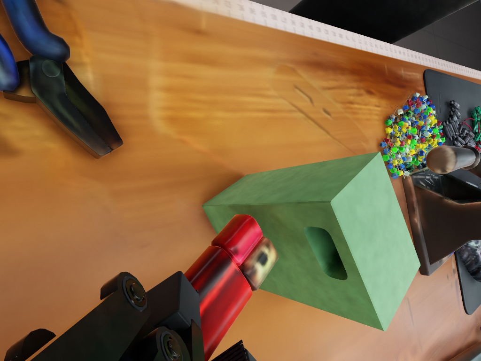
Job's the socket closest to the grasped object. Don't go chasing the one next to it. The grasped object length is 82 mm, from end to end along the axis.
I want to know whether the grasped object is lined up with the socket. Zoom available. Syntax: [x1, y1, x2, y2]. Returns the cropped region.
[130, 91, 400, 361]
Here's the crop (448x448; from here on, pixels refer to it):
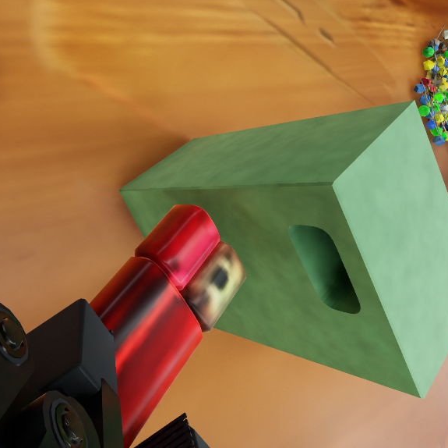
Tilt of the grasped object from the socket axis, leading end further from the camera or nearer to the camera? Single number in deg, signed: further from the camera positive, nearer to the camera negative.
0.0
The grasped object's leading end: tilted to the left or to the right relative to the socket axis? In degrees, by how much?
Left, 9.1°
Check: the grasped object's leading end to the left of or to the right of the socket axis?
Left
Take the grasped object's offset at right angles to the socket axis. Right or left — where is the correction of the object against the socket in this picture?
Right
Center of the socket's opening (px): [324, 269]
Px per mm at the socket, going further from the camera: 2.9
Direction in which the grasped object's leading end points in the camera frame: [0.57, -0.57, 0.59]
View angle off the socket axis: 53.6°
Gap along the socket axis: 11.6 mm
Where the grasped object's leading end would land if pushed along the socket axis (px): [247, 208]
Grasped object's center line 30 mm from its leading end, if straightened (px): [103, 336]
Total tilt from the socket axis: 9.1°
